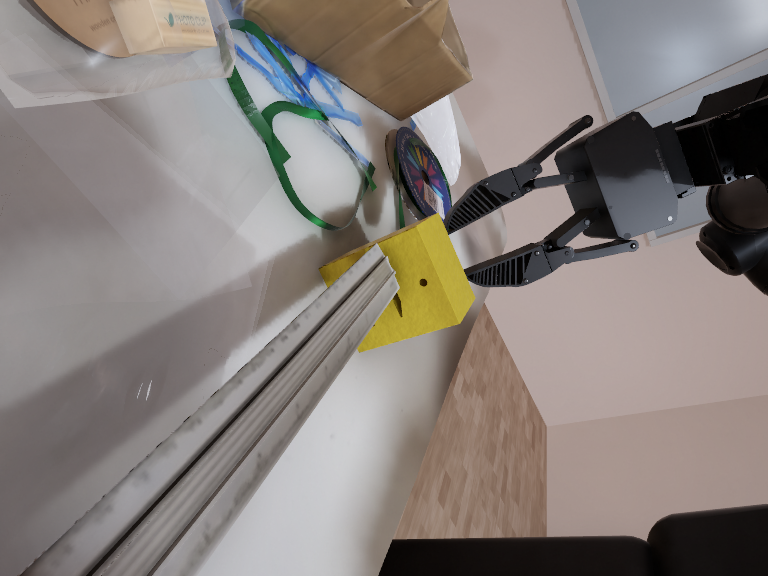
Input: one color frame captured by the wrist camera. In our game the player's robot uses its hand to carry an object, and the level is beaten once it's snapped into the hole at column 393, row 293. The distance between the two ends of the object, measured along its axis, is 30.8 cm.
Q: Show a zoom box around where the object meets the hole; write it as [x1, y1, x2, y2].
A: [240, 140, 470, 370]
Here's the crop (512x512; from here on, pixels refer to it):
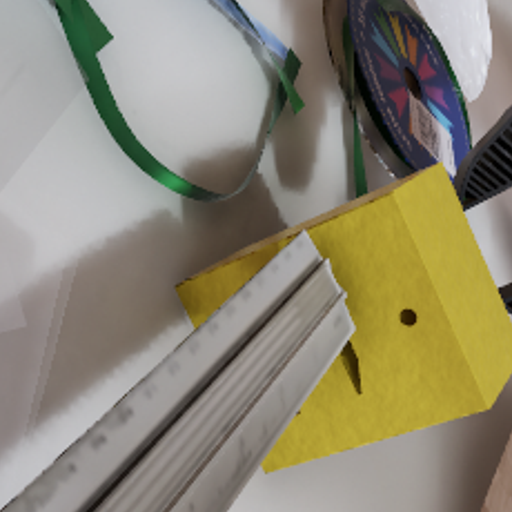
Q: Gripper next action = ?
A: Tilt the object's rear end 5° left and 3° up in the image, pivoting on its leading end. Shift the object 20.4 mm down in the image. Then slide it straight in.
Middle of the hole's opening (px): [341, 341]
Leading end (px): [332, 279]
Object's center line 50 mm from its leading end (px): [269, 352]
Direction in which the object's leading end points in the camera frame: [0.30, -0.39, 0.87]
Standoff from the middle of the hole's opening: 5.5 mm
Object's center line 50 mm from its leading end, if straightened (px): [250, 338]
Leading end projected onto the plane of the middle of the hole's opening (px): [340, 273]
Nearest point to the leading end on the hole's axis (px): [334, 347]
